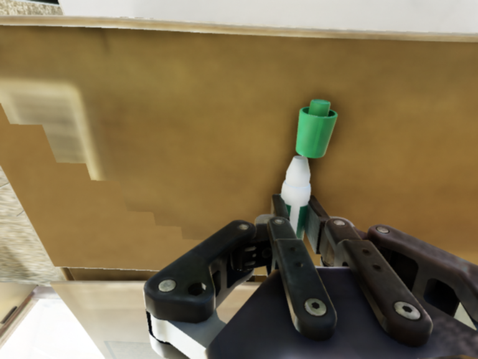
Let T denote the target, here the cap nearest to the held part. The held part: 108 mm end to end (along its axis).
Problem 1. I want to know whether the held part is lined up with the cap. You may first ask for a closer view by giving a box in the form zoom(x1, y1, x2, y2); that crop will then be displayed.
zoom(260, 120, 370, 230)
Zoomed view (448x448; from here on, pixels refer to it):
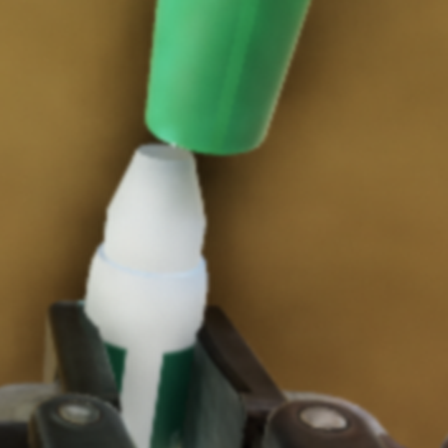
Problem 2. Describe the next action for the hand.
Swing the held part's tail end 3° to the left and 9° further from the camera, pivoting on its leading end. Shift the held part 4.6 mm to the right and 3.9 mm nearer to the camera. Then guide it straight in.
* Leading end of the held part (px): [165, 152]
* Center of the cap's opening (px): [204, 129]
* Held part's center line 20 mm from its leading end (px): [147, 277]
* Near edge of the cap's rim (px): [200, 150]
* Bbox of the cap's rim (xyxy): [150, 107, 258, 152]
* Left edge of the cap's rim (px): [150, 120]
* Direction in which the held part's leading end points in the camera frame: [0.04, -0.93, -0.38]
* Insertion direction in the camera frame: [0.05, -0.85, -0.52]
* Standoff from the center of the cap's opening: 6.3 mm
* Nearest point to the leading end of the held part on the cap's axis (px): [195, 169]
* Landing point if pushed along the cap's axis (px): [172, 112]
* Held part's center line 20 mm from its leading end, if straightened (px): [142, 267]
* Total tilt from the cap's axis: 9°
